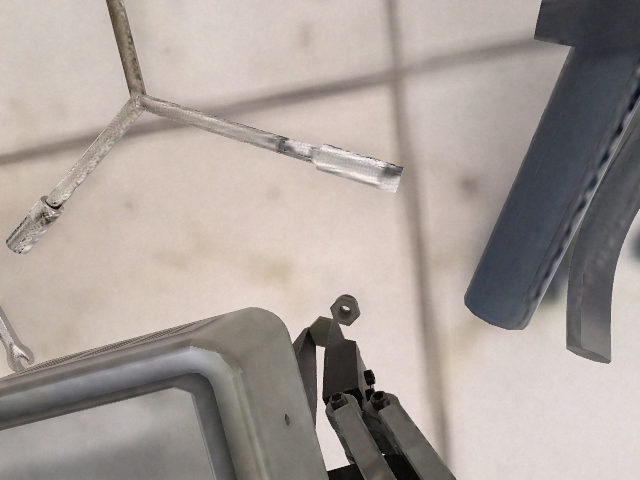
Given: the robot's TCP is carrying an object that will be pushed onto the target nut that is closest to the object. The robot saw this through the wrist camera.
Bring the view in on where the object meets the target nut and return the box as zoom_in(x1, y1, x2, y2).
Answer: zoom_in(280, 270, 380, 370)
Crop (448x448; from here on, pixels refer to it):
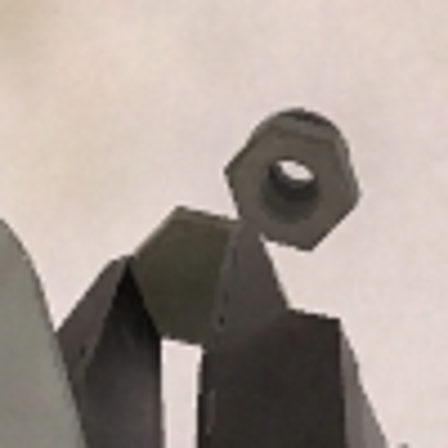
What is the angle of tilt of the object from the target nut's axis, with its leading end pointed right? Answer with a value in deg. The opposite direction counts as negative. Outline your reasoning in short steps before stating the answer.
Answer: Leading end at (201, 269)
10 mm back along its center line: (192, 309)
If it were straight, that would be at (178, 303)
The difference has a component of 13.5 px right
At about 9.99 px/mm, that's 13.5 / 9.99 = 1.4 mm
Its rear end leans asin(1.4 / 10) = 8° that way, so its leading end points left
Answer: -8
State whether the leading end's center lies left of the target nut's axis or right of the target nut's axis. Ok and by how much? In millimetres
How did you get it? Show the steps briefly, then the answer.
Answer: Leading end at (201, 269), target nut at (287, 190)
Gap along the axis ≈ 29.9 mm
Pushed straight on, it lands at (258, 185)
Its miss has a component of 29.9 px left
Scale that way ≈ 8.39 px/mm
Offset = 29.9 / 8.39 = 3.6 mm
Answer: left, 3.6 mm
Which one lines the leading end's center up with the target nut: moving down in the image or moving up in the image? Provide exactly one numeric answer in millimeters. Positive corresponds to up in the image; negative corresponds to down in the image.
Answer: -0.3
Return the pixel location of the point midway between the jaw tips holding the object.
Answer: (196, 253)
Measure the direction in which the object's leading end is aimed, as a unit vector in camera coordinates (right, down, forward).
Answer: [0.10, -0.18, 0.98]
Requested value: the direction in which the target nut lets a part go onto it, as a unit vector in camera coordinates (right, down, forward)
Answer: [0.23, -0.13, 0.96]
